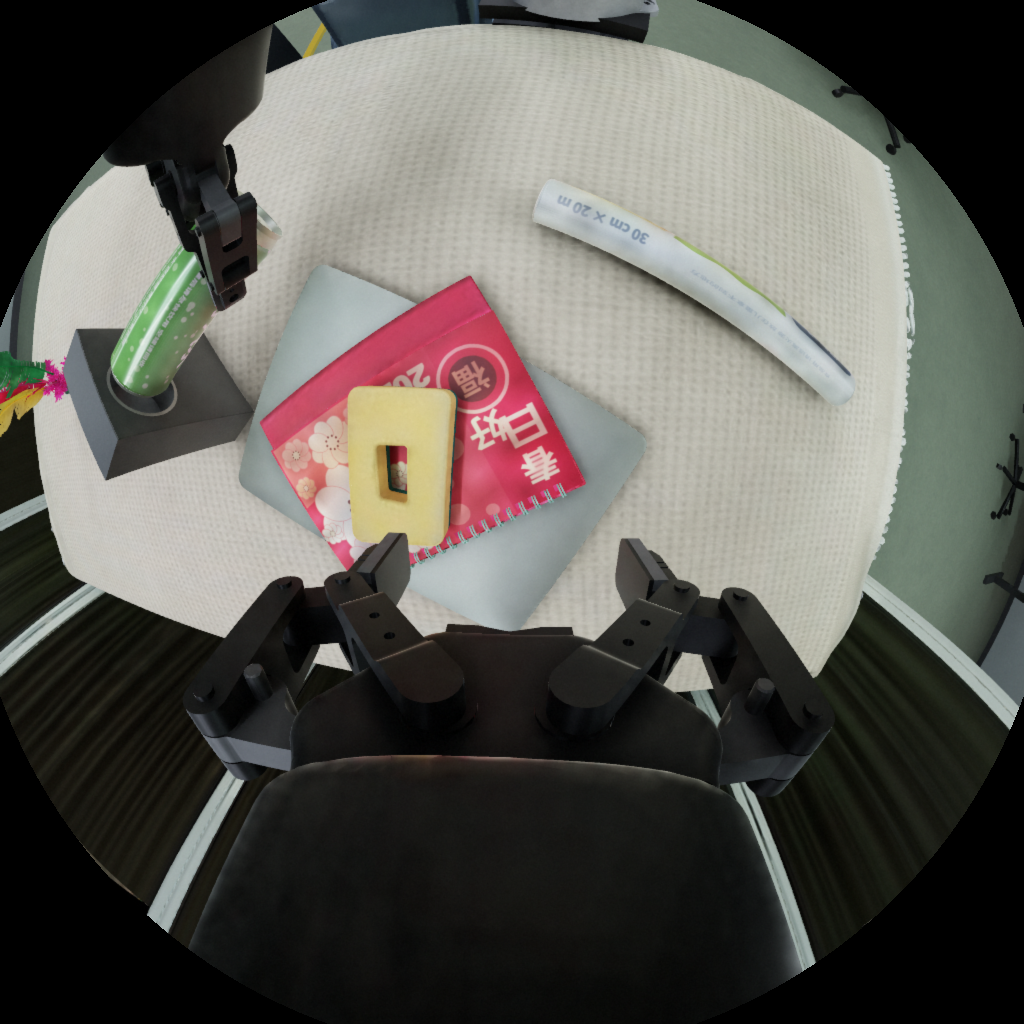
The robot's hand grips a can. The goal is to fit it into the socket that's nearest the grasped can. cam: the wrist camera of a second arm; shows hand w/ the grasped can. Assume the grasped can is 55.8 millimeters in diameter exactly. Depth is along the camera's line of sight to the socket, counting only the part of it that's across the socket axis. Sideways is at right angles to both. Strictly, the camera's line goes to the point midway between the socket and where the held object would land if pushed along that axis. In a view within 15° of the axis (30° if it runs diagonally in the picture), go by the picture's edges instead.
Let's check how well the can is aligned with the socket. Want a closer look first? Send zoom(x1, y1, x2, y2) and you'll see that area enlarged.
zoom(0, 160, 350, 510)
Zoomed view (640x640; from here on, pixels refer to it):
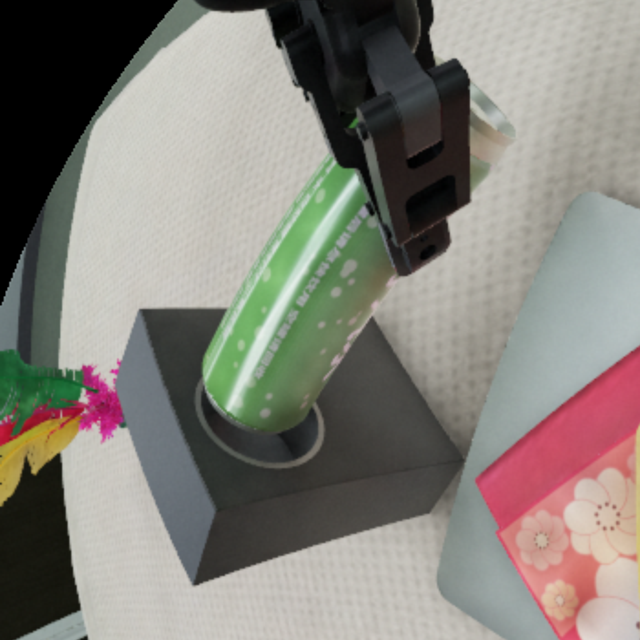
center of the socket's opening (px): (261, 410)
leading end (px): (250, 394)
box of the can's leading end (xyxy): [202, 355, 296, 436]
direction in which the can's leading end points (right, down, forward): [-0.80, 0.58, 0.16]
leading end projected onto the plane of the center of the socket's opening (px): (248, 398)
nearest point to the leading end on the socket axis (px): (263, 406)
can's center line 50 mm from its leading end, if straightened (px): (301, 294)
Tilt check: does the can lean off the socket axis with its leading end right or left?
left
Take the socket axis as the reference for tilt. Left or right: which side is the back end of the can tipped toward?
Right
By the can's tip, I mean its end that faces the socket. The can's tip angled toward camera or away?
toward
